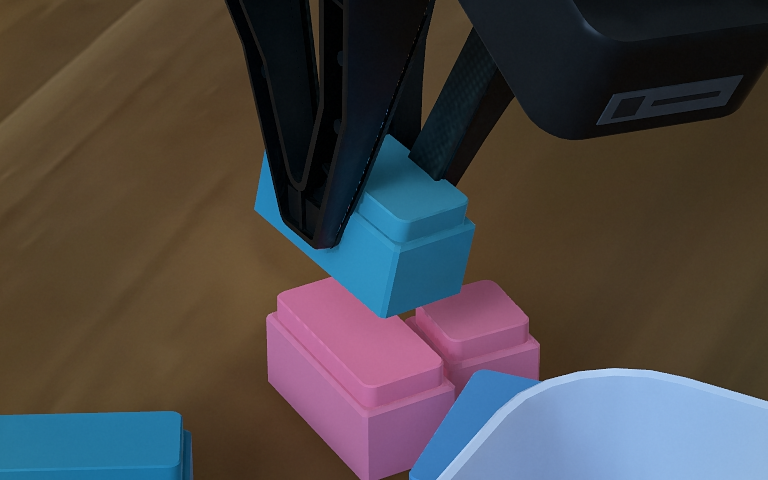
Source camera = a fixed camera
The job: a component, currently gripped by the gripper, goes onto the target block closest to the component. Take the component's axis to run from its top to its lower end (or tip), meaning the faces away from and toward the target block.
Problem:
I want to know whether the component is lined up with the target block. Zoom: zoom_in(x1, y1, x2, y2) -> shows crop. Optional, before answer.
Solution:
zoom_in(230, 100, 560, 430)
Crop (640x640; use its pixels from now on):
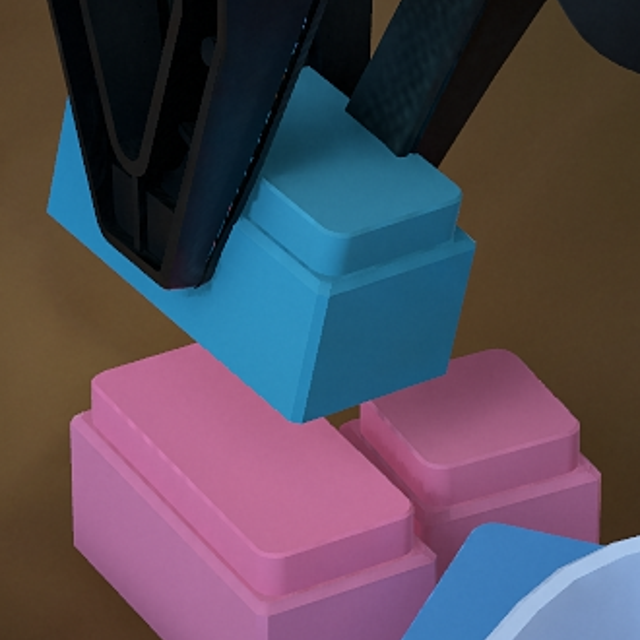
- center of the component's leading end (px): (244, 291)
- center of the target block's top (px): (250, 441)
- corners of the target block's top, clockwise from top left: (81, 375), (236, 328), (425, 509), (264, 562)
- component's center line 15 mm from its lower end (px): (270, 165)
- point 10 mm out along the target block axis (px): (249, 355)
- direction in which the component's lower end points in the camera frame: [-0.17, 0.81, 0.55]
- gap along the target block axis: 13.3 mm
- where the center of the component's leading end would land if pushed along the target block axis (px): (245, 405)
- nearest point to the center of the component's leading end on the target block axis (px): (249, 327)
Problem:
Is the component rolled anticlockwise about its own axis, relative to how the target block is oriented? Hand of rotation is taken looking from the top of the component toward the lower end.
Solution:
yes
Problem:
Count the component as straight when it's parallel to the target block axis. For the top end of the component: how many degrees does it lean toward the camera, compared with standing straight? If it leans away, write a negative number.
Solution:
+2.4°
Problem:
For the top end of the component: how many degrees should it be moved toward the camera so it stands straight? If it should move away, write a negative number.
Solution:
-2.4°
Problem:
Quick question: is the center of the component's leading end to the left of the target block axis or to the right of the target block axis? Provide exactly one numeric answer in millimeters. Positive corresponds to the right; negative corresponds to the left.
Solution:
-0.4
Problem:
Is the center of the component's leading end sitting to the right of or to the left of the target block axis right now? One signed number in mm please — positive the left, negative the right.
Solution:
+0.4
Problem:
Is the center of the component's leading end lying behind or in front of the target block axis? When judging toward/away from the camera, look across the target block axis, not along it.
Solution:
behind
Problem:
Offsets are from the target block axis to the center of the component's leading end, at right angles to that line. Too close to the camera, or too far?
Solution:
Too far.
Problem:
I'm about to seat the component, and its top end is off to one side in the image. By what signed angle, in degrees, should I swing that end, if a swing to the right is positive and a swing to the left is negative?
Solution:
-10.1°
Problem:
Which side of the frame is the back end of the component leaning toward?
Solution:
Right
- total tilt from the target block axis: 10.4°
